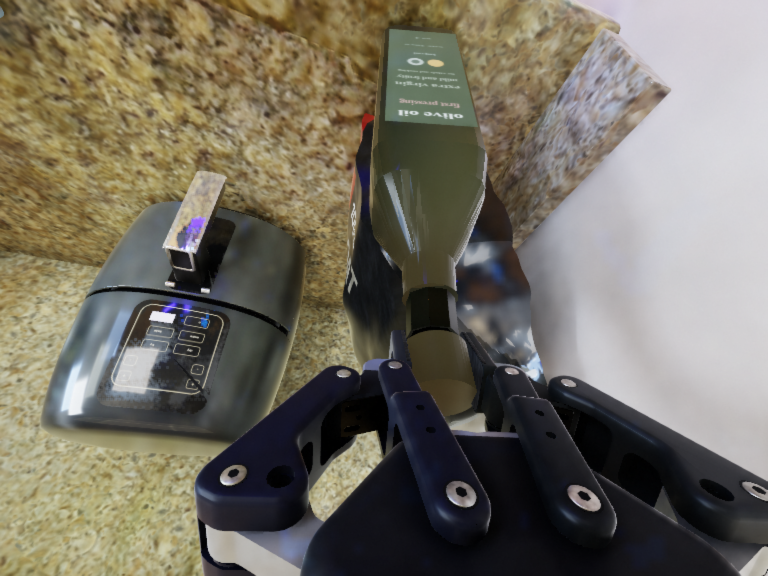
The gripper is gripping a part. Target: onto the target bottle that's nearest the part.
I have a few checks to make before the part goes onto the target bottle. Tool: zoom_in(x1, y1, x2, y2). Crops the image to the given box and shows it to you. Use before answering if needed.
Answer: zoom_in(340, 270, 480, 410)
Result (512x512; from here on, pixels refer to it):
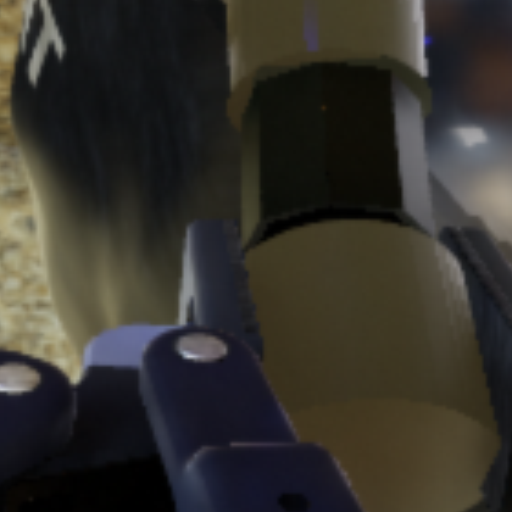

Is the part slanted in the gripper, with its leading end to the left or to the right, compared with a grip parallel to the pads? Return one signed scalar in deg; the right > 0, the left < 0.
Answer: 0

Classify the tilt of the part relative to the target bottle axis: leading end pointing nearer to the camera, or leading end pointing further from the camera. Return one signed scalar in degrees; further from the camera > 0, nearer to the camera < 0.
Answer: 13

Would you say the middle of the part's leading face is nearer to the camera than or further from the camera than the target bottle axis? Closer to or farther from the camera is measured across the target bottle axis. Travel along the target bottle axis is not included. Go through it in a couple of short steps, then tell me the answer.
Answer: Leading end at (341, 294), target bottle at (337, 245)
Gap along the axis ≈ 9.0 mm
Pushed straight on, it lands at (337, 232)
Its miss has a component of 12.8 px nearer to the camera
Scale that way ≈ 3.19 px/mm
Offset = 12.8 / 3.19 = 4.0 mm
=> nearer

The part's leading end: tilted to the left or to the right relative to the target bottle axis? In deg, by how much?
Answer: left, 3°
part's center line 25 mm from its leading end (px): (364, 469)
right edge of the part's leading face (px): (463, 284)
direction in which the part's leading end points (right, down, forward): [0.00, -0.68, 0.73]
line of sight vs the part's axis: 54°
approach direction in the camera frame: [0.03, -0.83, 0.56]
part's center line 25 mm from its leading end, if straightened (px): (353, 488)
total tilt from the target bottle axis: 13°
